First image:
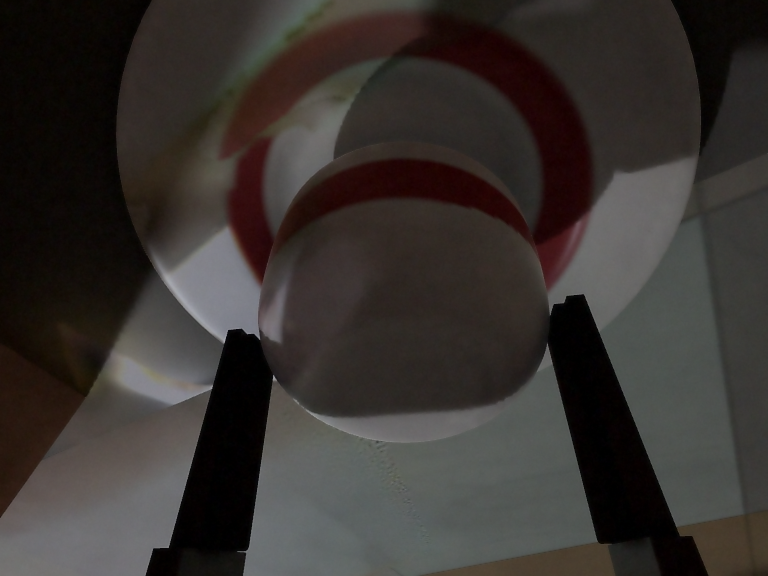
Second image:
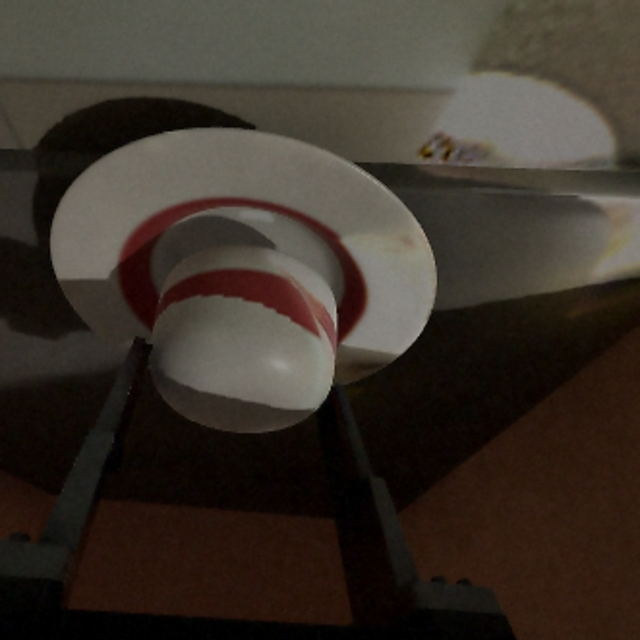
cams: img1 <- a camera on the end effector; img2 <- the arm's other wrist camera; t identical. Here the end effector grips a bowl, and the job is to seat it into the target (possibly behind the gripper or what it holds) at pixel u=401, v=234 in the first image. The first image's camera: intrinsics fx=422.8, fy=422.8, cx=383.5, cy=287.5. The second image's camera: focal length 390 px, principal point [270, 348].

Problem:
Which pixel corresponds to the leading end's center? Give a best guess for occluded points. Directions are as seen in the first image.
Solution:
[402, 260]

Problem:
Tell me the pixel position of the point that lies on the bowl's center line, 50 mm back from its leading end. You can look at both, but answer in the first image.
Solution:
[401, 385]

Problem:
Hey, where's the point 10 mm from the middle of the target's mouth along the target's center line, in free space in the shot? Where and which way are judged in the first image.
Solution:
[402, 252]

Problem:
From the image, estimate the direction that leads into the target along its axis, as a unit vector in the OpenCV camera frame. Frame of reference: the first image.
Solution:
[0.02, -0.61, 0.79]

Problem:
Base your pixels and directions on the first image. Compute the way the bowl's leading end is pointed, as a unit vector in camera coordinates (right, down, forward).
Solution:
[0.04, -0.62, 0.78]

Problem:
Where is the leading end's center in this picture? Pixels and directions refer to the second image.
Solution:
[249, 309]

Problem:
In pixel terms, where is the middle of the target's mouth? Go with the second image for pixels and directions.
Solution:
[243, 313]

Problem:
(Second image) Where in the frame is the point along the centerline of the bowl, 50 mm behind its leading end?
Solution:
[237, 411]

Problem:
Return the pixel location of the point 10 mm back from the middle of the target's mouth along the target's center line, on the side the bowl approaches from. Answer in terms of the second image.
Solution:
[240, 330]

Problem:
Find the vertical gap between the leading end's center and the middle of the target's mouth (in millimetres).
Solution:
3 mm

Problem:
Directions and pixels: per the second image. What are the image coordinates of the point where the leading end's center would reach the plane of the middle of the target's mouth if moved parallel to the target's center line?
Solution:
[250, 304]

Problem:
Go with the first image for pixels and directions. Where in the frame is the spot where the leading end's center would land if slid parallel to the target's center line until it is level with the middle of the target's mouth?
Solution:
[402, 255]

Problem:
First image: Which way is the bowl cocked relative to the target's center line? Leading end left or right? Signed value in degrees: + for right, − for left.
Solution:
1

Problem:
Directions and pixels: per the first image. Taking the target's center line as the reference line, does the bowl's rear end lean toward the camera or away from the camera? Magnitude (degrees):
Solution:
Away, 1 deg

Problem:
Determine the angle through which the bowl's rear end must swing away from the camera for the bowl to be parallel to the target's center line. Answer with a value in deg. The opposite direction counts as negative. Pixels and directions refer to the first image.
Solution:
-1

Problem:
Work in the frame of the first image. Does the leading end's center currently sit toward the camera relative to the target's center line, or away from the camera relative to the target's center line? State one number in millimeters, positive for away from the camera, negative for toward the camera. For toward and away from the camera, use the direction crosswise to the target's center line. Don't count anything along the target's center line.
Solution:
8

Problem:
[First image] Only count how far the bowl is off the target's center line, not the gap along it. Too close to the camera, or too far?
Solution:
Too far.
